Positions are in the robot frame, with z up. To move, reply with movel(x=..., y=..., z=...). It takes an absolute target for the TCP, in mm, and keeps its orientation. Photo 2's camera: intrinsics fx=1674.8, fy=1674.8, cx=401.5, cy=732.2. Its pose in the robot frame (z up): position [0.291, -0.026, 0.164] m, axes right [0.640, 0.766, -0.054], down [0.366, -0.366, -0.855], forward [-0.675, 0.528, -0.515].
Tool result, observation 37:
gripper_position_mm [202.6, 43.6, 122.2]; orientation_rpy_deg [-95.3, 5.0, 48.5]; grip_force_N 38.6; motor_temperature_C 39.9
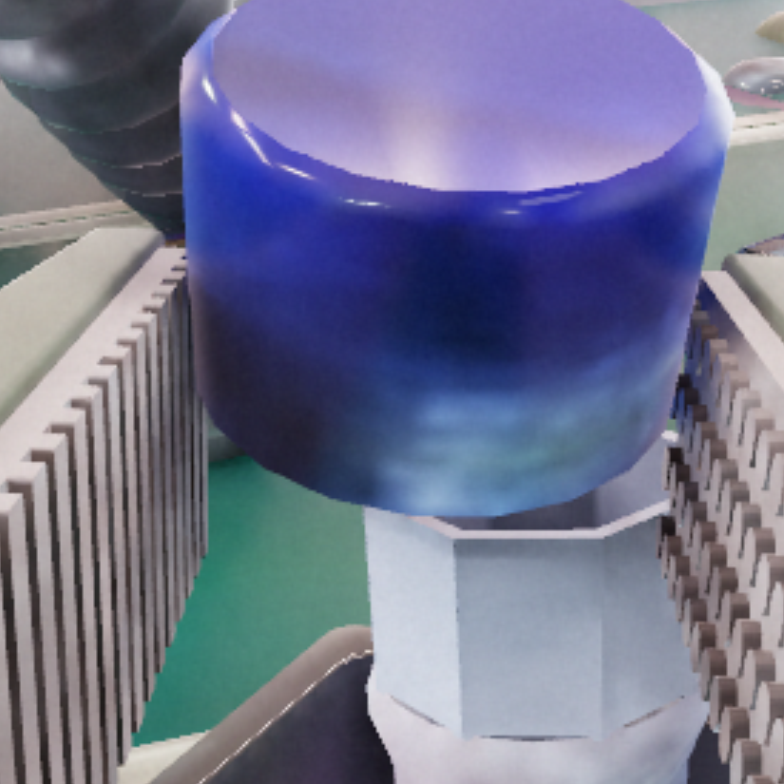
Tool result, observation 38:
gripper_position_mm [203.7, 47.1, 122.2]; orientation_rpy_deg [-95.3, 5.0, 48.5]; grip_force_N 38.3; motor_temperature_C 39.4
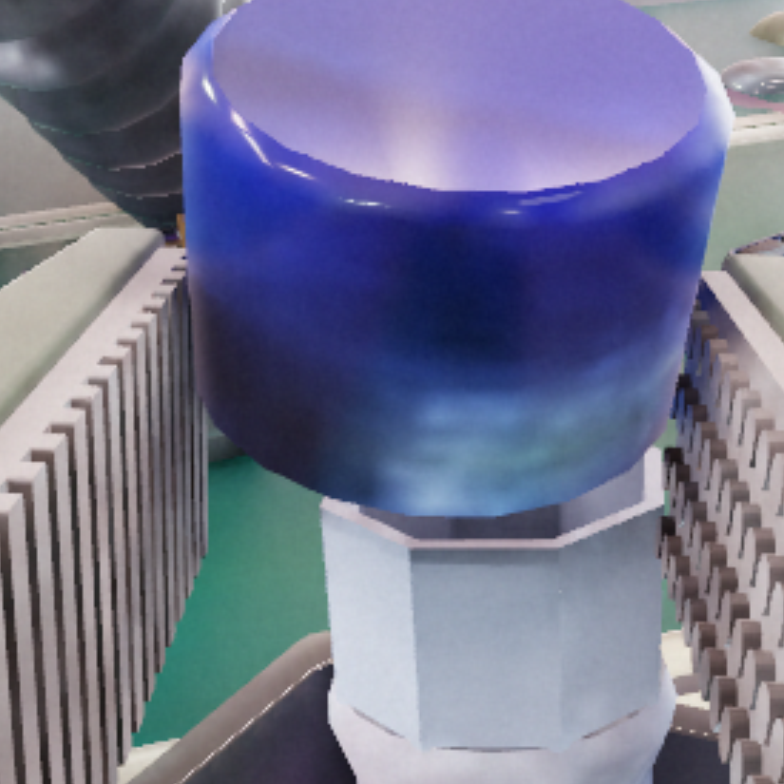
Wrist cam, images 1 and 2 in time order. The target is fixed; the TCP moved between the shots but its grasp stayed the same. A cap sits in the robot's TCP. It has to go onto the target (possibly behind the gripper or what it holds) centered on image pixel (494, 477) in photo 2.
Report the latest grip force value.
38.3 N
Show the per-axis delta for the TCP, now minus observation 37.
[1.1, 3.5, 0.0]
